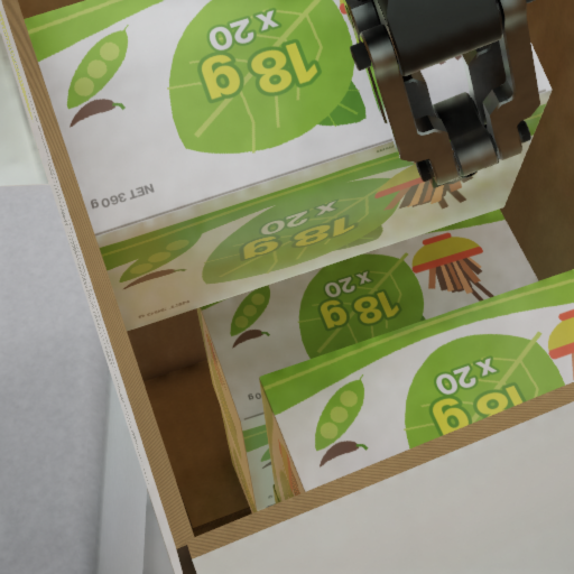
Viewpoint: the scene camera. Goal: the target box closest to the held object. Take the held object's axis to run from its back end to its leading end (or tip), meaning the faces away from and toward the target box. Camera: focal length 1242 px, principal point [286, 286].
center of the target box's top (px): [372, 299]
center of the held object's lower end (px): [284, 179]
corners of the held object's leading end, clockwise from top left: [68, 151], [431, 37], [504, 208], [125, 333]
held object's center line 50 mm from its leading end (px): [281, 118]
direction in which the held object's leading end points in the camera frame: [0.02, 0.30, 0.95]
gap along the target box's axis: 95 mm
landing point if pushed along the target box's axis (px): [295, 319]
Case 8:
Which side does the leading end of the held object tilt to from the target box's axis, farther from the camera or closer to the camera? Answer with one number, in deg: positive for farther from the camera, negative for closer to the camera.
+15
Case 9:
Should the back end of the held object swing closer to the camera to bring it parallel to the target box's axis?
no
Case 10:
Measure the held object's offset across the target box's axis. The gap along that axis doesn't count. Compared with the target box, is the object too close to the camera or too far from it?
Too close
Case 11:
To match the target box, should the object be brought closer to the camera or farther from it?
Farther
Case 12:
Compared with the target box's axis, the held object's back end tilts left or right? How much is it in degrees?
right, 2°
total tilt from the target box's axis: 16°
